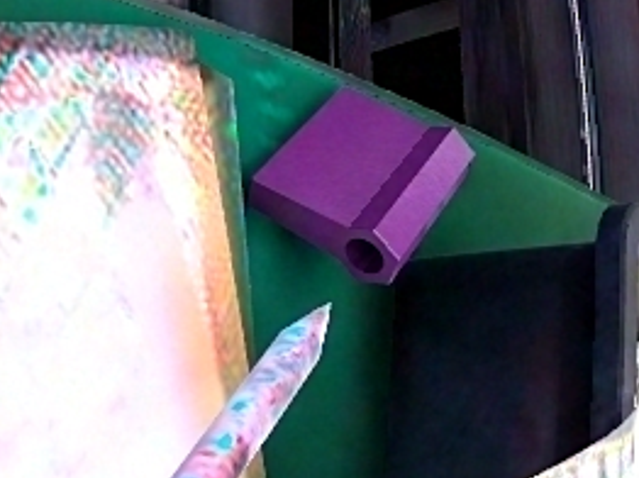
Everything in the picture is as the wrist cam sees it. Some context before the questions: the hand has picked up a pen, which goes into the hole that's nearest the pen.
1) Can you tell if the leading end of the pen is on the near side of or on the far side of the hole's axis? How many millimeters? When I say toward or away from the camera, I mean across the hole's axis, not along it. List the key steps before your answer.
Leading end at (329, 304), hole at (364, 256)
Gap along the axis ≈ 21.8 mm
Pushed straight in, it lands at (378, 239)
Its miss has a component of 21.7 px to the near side
Scale that way ≈ 3.14 px/mm
Offset = 21.7 / 3.14 = 6.9 mm
So: 6.9 mm to the near side

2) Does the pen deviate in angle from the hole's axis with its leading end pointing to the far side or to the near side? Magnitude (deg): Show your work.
If it were straight, the pen would be seen about 52° from end-on
It's seen about 36° from end-on
Its back end leans 52 - 36 = 16° to the near side, so its leading end points to the far side
So: 16 degrees to the far side

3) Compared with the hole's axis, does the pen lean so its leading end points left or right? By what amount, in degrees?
1 degree left
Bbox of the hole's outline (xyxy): [344, 238, 384, 273]
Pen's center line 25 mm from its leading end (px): (280, 373)
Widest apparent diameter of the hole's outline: 44 px
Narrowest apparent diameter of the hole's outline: 29 px
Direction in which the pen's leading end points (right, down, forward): [0.44, -0.59, 0.67]
